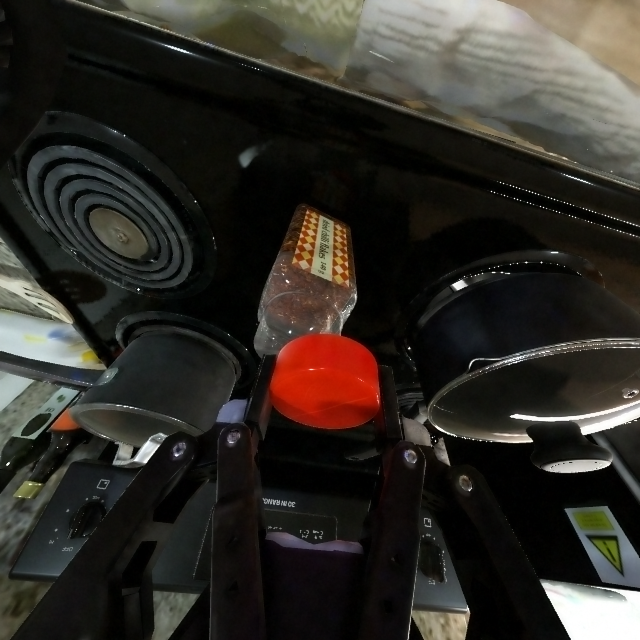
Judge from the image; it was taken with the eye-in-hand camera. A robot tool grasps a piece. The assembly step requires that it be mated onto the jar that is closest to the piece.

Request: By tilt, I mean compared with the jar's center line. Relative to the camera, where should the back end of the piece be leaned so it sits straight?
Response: Away from the camera

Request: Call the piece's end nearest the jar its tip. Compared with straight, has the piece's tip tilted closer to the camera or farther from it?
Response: Farther from the camera.

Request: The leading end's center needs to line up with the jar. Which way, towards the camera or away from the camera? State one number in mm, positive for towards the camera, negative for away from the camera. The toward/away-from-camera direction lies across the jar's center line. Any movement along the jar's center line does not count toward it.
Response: 3.6

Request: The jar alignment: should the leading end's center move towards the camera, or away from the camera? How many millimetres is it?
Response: Towards, 3.6 mm

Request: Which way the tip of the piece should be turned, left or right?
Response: It should be turned to the left.

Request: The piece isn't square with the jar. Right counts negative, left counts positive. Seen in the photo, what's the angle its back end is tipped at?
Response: 2°
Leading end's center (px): (326, 368)
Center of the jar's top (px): (297, 350)
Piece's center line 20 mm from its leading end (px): (323, 401)
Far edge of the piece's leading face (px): (321, 394)
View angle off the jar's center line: 53°
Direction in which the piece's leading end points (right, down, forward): [0.10, -0.65, 0.75]
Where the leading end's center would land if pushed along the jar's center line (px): (326, 358)
